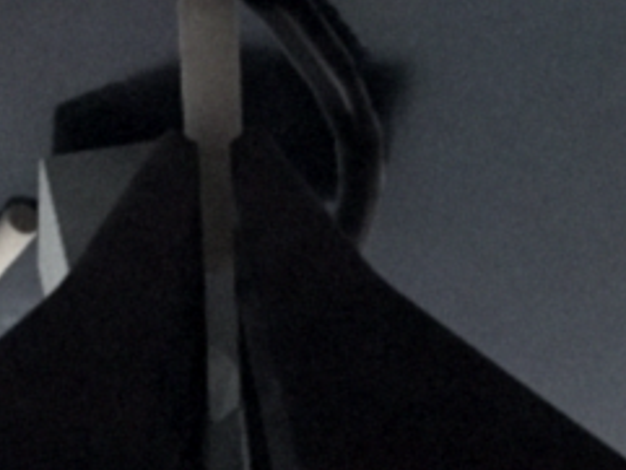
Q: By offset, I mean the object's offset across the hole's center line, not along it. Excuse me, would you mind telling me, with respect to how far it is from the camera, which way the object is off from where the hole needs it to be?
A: Too far from the camera

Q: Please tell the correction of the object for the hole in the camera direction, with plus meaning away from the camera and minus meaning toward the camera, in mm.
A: -3.5 mm

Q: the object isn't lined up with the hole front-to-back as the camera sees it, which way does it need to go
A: forward, toward the camera

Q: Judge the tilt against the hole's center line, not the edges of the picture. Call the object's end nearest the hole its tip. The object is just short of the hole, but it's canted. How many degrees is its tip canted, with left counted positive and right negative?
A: -12°

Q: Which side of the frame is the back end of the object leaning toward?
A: Left

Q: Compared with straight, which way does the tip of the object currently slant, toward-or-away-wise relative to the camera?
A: Toward the camera

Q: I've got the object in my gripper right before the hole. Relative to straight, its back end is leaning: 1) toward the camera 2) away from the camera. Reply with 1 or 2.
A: 2
